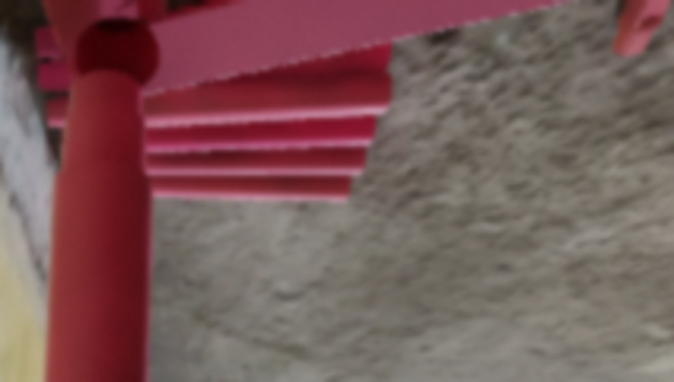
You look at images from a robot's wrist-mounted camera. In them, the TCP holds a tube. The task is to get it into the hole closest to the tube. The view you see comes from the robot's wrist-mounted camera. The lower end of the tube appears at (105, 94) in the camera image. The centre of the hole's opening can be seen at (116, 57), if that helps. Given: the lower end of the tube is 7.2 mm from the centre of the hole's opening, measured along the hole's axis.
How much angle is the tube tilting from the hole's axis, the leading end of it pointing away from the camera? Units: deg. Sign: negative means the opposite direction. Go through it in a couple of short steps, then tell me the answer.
If it were straight, the tube would be seen about 42° from end-on
It's seen about 55° from end-on
Its tail end leans 55 - 42 = 13° farther from the camera, so its leading end points closer to the camera
Answer: -13
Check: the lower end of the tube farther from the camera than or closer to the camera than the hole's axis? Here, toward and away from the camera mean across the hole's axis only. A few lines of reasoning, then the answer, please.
Leading end at (105, 94), hole at (116, 57)
Gap along the axis ≈ 7.2 mm
Pushed straight in, it lands at (106, 73)
Its miss has a component of 16.1 px farther from the camera
Scale that way ≈ 3.52 px/mm
Offset = 16.1 / 3.52 = 4.6 mm
Answer: Farther
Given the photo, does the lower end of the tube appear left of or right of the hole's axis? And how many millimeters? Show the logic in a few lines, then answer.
Leading end at (105, 94), hole at (116, 57)
Gap along the axis ≈ 7.2 mm
Pushed straight in, it lands at (106, 73)
Its miss has a component of 9.4 px left
Scale that way ≈ 3.99 px/mm
Offset = 9.4 / 3.99 = 2.4 mm
Answer: Left, 2.4 mm
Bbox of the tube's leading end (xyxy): [70, 70, 141, 116]
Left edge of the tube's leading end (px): (70, 93)
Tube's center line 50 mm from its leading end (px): (99, 287)
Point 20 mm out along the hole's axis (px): (114, 119)
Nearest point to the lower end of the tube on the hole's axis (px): (116, 79)
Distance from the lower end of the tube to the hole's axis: 5.1 mm
